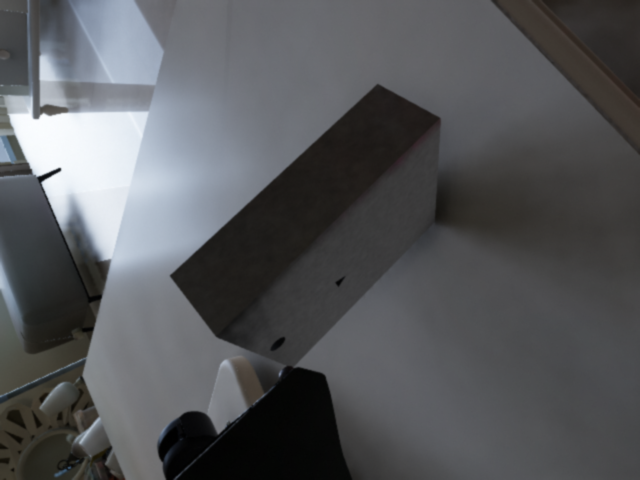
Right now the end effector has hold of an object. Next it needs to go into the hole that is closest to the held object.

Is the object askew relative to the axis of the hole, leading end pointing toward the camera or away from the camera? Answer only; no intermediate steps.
toward
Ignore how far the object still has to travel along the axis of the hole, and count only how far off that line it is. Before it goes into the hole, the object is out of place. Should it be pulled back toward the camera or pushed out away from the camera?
Pushed out
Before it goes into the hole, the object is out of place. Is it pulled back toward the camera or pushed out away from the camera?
Pulled back
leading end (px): (283, 370)
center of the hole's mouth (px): (277, 344)
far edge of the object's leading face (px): (284, 371)
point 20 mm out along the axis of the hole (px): (313, 384)
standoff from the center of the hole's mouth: 9.5 mm
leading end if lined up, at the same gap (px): (293, 362)
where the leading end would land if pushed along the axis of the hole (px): (267, 350)
